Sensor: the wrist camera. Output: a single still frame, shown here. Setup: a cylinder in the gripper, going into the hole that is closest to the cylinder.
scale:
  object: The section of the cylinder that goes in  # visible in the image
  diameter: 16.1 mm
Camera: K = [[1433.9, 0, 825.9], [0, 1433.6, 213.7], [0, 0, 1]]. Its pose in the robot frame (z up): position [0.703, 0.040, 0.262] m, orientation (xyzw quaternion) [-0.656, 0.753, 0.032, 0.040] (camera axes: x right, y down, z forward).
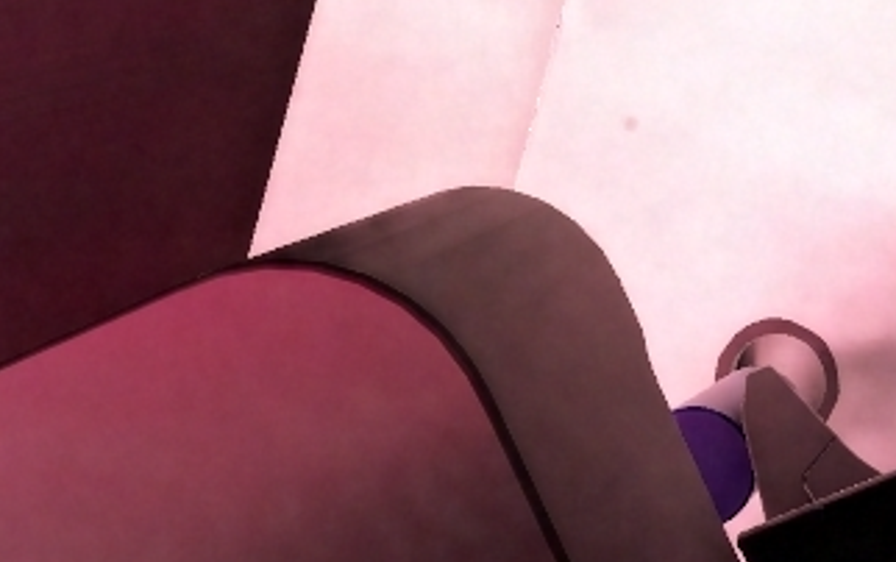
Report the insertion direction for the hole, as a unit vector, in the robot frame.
[0.00, 0.00, -1.00]

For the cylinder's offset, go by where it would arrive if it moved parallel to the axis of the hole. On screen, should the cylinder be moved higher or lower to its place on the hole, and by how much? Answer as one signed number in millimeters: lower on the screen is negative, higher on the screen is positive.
+3.4 mm

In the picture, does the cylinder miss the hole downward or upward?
It misses downward in the picture.

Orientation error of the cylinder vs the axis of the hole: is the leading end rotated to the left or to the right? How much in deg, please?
1.0° right

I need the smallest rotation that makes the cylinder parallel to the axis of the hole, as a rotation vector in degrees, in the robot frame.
[1, 0, 0]

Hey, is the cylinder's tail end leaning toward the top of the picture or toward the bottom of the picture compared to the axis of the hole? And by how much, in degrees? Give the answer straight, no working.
0.0°

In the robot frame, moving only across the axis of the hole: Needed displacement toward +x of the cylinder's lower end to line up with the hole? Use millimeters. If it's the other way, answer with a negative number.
3.2

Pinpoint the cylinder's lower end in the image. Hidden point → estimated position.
[757, 415]

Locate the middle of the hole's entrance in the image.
[776, 383]

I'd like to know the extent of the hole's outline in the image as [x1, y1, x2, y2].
[728, 333, 825, 432]

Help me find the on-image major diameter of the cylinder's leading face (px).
99

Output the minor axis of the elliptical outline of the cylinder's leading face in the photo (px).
97

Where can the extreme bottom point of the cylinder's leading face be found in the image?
[756, 465]

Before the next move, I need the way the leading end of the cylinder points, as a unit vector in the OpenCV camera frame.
[0.12, 0.00, 0.99]

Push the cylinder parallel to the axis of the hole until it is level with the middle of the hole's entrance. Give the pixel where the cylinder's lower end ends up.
[771, 402]

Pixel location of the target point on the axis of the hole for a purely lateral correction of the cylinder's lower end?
[762, 394]

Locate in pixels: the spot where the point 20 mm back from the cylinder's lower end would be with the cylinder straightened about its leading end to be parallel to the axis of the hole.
[736, 433]
